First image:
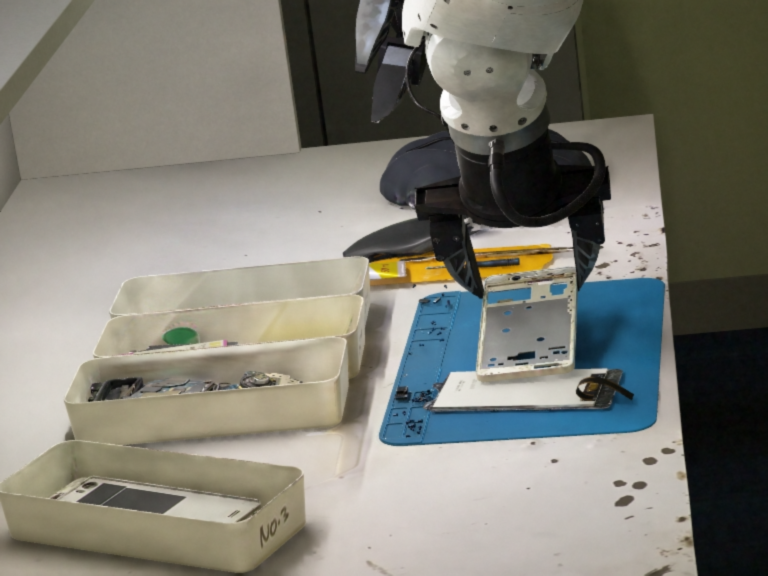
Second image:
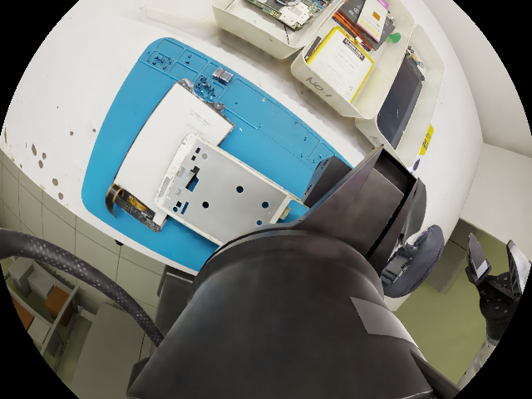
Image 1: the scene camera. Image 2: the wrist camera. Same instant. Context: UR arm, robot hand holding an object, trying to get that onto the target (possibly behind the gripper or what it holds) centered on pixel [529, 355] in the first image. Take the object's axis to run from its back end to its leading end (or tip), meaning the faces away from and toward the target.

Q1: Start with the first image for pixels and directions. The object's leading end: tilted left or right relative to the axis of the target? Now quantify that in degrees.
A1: 3° right
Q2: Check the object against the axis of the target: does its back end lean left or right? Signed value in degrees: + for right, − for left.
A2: -3
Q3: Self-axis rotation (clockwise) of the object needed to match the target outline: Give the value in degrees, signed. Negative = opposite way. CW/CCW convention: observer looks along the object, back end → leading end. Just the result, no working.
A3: 1
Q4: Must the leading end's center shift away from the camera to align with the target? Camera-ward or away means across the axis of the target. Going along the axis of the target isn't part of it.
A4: no
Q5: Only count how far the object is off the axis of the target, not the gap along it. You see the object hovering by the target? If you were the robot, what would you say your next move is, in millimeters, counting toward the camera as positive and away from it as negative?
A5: +10.3 mm
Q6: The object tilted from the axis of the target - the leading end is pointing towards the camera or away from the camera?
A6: away
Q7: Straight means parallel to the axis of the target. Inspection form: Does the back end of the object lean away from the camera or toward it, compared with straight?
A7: The back end leans 10° toward the camera.
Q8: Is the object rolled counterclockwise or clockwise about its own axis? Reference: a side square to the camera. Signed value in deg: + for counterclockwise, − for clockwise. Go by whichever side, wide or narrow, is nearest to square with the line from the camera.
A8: -7
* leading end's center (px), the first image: [529, 325]
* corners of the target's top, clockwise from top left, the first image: [421, 293], [665, 276], [657, 429], [374, 446]
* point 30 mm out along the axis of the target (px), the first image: [525, 319]
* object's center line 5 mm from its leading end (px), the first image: [528, 320]
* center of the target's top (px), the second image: [229, 196]
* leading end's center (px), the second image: [239, 210]
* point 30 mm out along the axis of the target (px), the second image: [230, 208]
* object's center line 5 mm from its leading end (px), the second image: [239, 212]
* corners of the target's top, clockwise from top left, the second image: [159, 31], [374, 189], [285, 300], [78, 205]
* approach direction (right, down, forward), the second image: [-0.22, -0.34, 0.91]
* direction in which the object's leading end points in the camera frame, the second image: [-0.10, -0.22, 0.97]
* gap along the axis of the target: 20.7 mm
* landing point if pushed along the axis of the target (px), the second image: [237, 202]
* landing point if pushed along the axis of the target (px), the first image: [531, 350]
